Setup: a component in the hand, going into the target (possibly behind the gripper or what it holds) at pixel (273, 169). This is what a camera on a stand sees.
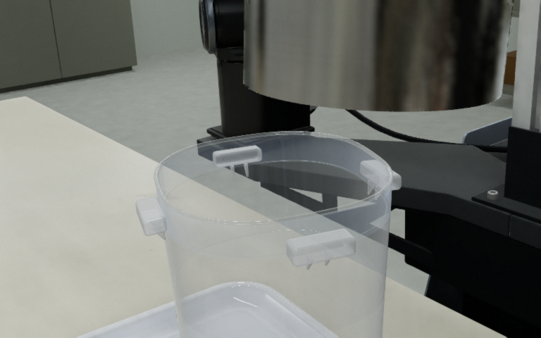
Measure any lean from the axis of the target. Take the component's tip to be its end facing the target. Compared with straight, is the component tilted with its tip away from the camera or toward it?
It's tilted with its tip toward the camera.
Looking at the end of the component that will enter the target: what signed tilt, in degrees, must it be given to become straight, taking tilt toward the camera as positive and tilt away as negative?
-3°
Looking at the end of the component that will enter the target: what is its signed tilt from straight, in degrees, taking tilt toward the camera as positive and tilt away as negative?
3°
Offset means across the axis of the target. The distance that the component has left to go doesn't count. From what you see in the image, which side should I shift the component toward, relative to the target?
The left
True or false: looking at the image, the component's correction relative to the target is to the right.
False
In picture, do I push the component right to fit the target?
No
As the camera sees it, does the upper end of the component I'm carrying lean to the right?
Yes
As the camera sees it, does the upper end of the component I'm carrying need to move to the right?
No
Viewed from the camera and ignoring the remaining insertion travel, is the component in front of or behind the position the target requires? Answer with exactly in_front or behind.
in_front
